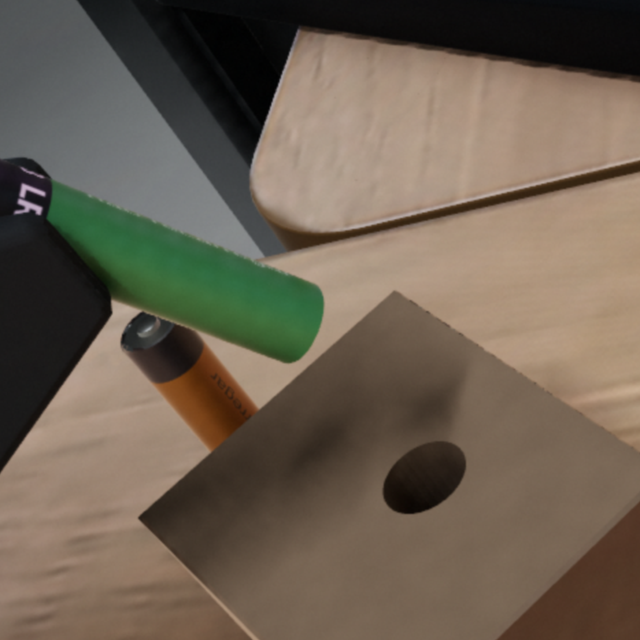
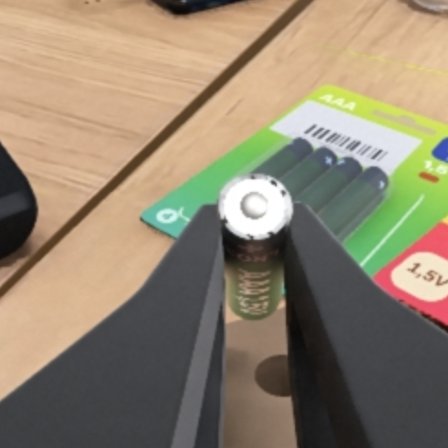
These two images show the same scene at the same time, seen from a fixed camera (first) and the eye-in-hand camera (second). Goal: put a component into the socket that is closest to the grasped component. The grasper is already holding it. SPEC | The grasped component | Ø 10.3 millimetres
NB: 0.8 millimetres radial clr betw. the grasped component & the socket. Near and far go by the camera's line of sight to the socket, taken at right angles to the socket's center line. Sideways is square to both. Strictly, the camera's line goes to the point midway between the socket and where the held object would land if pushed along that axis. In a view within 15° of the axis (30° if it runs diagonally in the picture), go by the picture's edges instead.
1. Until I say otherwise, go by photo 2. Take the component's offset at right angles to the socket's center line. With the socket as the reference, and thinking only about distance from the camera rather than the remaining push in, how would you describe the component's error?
Closer to the camera than the target
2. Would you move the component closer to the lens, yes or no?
No
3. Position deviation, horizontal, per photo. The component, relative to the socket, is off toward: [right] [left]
Left
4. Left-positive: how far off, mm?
6.1 mm
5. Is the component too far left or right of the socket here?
left
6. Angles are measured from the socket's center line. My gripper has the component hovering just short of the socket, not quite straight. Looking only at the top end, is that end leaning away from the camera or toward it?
Toward the camera.
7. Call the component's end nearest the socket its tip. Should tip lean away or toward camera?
toward
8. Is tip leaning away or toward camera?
away
